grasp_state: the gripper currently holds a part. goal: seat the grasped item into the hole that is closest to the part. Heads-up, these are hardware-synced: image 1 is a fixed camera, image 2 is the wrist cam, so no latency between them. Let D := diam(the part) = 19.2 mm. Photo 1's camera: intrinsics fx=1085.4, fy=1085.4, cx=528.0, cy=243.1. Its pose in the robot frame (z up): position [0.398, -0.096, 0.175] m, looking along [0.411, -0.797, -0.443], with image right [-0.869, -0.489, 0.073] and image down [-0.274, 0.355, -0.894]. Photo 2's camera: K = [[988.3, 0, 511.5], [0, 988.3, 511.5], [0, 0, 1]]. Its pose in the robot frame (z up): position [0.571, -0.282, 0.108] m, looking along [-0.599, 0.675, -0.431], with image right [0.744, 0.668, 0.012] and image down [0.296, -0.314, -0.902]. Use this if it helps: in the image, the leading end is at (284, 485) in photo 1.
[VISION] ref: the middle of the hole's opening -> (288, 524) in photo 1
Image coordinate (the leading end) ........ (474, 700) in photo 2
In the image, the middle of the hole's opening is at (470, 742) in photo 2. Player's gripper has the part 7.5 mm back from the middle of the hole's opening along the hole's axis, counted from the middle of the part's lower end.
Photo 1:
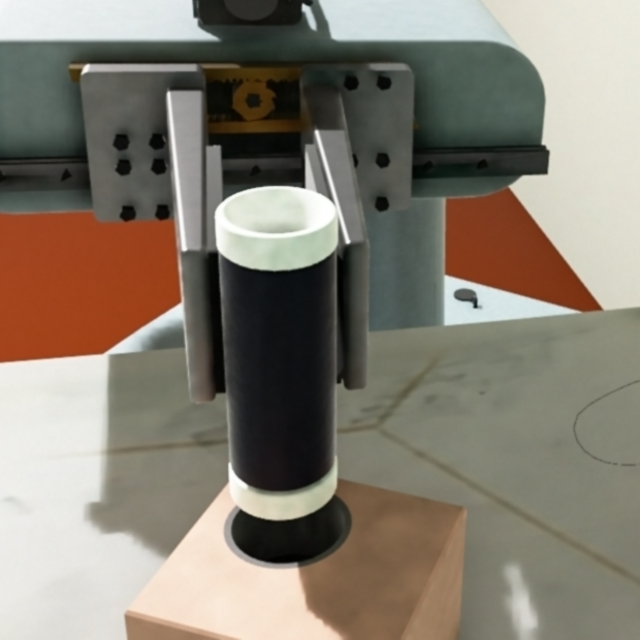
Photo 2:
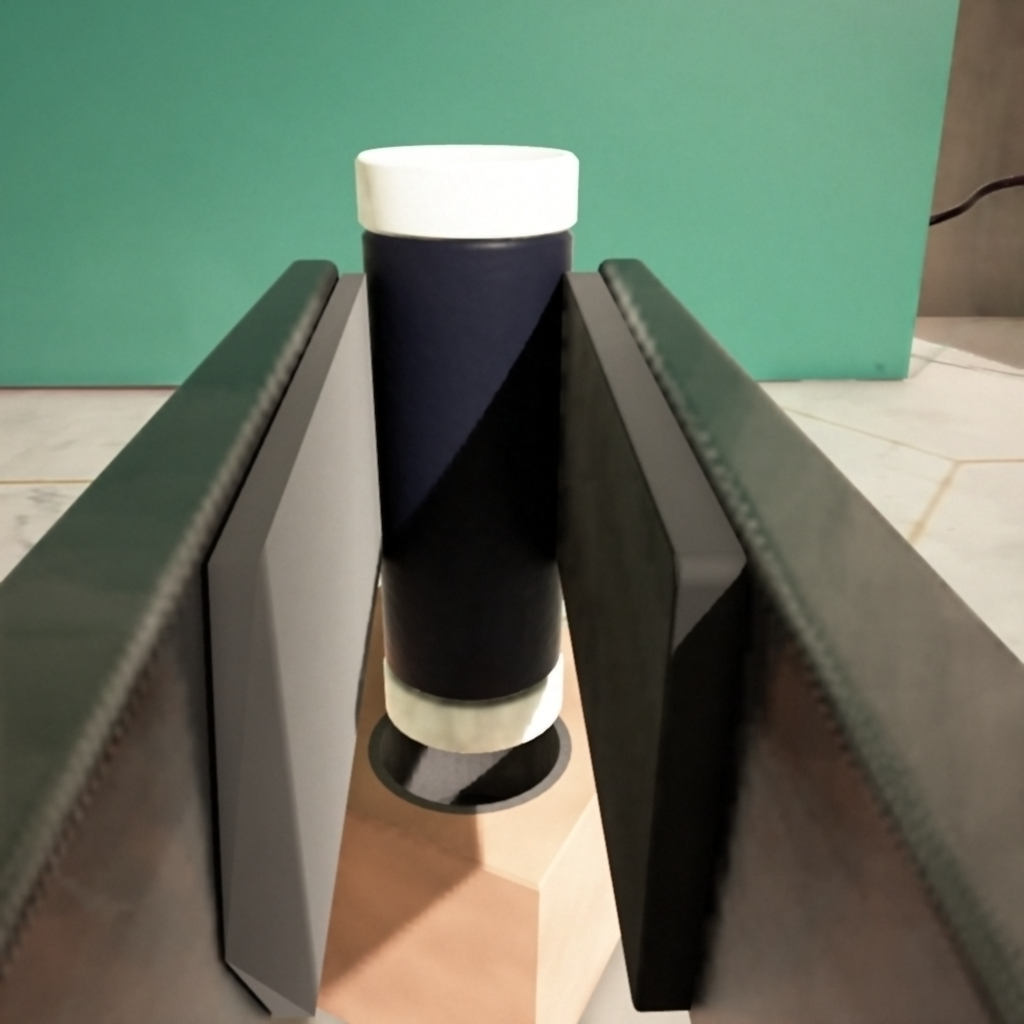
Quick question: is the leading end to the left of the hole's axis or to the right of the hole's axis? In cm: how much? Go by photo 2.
0.0 cm
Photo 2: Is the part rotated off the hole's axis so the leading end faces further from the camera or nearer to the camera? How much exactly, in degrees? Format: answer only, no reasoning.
nearer, 1.3°
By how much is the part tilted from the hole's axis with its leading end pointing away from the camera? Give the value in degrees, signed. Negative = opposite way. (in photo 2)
-1.3
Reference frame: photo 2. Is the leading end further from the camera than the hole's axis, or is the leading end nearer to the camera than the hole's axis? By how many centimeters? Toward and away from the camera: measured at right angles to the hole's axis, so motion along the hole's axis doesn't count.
nearer, 0.2 cm
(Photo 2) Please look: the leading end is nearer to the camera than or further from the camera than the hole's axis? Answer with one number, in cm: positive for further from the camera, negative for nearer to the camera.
-0.2
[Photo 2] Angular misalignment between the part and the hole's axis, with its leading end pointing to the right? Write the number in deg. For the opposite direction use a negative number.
+0.3
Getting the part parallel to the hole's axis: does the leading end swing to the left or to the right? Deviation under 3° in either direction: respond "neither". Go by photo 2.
neither
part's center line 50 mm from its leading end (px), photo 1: (278, 248)
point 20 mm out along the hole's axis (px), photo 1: (285, 437)
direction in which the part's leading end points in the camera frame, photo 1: [-0.08, 0.88, 0.46]
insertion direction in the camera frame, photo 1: [-0.07, 0.89, 0.44]
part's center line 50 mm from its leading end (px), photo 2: (468, 235)
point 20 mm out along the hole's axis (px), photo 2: (469, 592)
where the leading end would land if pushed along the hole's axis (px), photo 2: (474, 754)
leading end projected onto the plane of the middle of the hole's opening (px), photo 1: (285, 517)
